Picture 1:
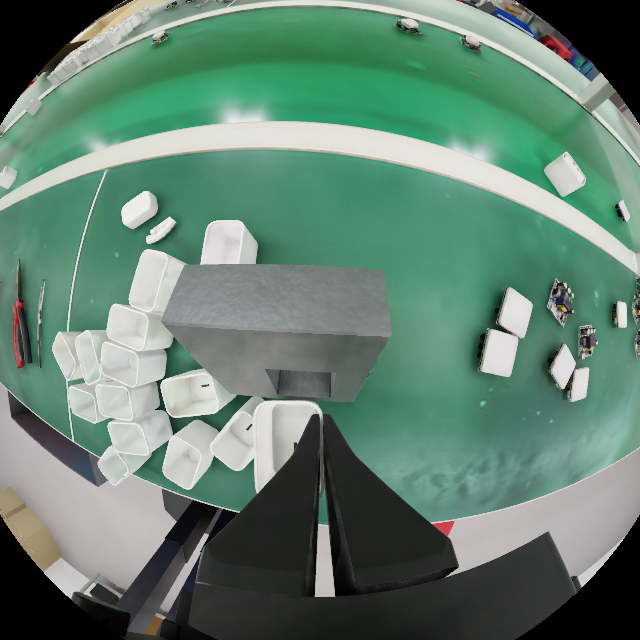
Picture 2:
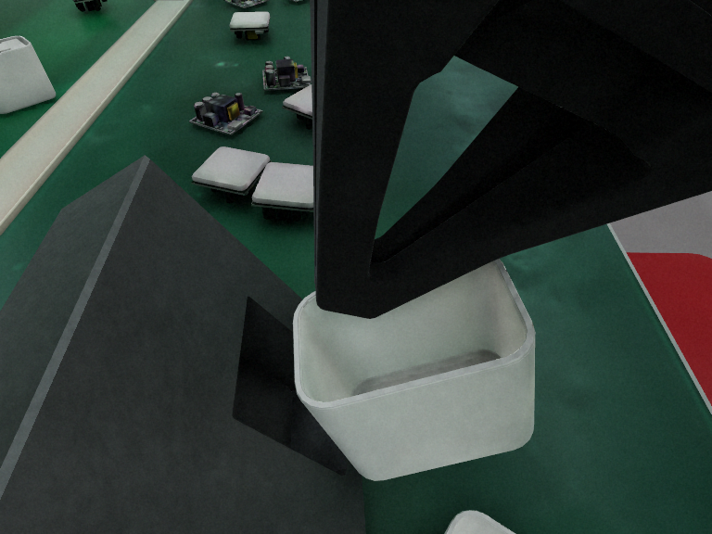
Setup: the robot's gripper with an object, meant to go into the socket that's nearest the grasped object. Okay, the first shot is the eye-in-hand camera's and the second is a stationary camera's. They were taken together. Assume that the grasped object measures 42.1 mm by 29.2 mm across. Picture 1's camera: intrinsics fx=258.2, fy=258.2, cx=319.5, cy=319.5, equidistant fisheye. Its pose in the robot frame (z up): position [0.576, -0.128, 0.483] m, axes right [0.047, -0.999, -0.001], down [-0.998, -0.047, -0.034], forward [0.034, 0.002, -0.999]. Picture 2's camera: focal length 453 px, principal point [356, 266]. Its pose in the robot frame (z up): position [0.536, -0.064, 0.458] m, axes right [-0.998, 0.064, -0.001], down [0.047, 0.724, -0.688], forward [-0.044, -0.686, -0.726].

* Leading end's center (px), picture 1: [291, 400]
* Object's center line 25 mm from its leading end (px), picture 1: [292, 450]
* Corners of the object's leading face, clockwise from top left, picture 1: [259, 399], [315, 400], [316, 400], [274, 400]
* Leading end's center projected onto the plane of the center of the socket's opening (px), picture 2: [297, 406]
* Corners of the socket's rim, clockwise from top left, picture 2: [247, 295], [341, 372], [346, 478], [231, 417]
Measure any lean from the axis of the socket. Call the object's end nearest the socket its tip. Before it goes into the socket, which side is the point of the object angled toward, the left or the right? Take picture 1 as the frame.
It's angled toward the left.
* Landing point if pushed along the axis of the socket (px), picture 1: [293, 385]
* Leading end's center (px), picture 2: [325, 397]
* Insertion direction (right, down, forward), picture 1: [0.04, -0.85, 0.53]
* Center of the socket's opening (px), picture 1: [302, 386]
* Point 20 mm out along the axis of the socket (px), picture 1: [299, 425]
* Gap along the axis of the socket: 8 mm
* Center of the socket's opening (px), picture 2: [298, 389]
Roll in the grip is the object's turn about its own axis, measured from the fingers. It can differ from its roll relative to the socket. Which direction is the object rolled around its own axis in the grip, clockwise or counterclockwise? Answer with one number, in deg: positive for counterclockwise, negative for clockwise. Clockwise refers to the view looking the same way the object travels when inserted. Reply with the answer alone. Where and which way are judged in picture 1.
-0.4
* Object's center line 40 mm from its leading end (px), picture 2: [494, 353]
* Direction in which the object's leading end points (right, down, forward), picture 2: [-0.95, 0.28, 0.11]
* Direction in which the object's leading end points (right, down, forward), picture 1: [-0.02, -0.95, 0.30]
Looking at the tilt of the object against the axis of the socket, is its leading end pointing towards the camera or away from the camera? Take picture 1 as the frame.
Towards
